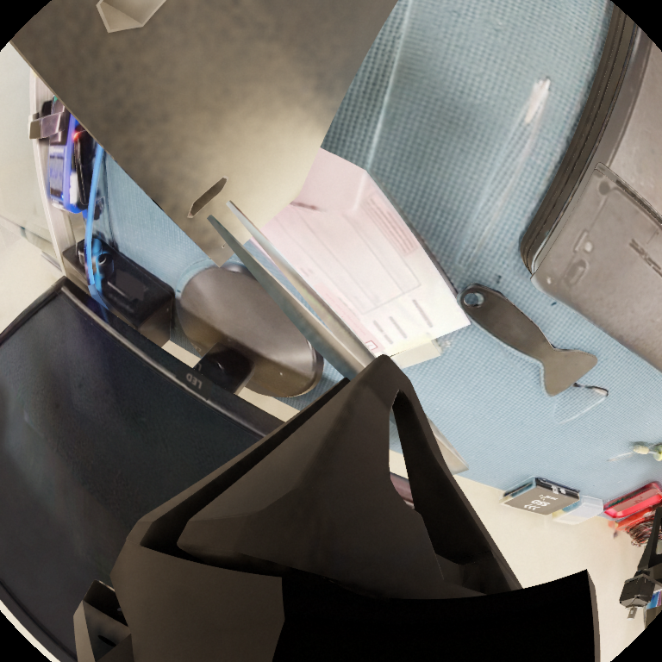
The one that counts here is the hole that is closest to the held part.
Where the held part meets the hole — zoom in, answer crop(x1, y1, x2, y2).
crop(150, 160, 310, 320)
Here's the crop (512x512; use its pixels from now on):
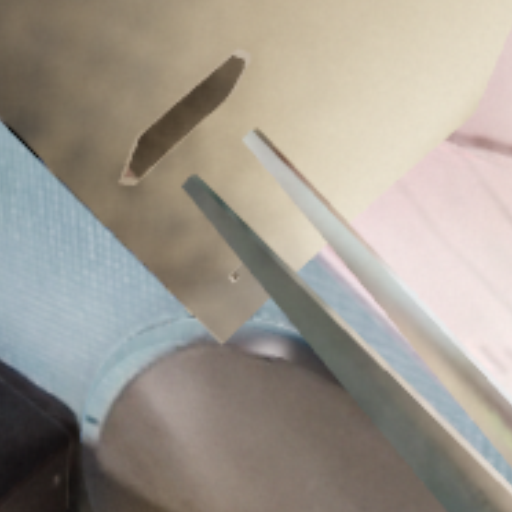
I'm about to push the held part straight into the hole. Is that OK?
No. Tilt the held part's back end 3° further from the camera, pivoting on its leading end. Then push it straight in.
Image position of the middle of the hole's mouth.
(183, 117)
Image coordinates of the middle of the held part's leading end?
(217, 155)
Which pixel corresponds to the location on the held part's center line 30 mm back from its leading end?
(426, 382)
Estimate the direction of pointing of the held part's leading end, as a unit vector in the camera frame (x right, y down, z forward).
[-0.67, -0.72, -0.18]
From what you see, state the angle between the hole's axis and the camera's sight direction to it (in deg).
69°
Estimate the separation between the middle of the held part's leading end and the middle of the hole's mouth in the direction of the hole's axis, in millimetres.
5 mm
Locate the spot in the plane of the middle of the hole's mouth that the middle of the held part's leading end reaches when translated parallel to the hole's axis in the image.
(183, 119)
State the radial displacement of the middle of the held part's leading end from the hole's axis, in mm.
0 mm
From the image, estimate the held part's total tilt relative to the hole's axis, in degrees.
3°
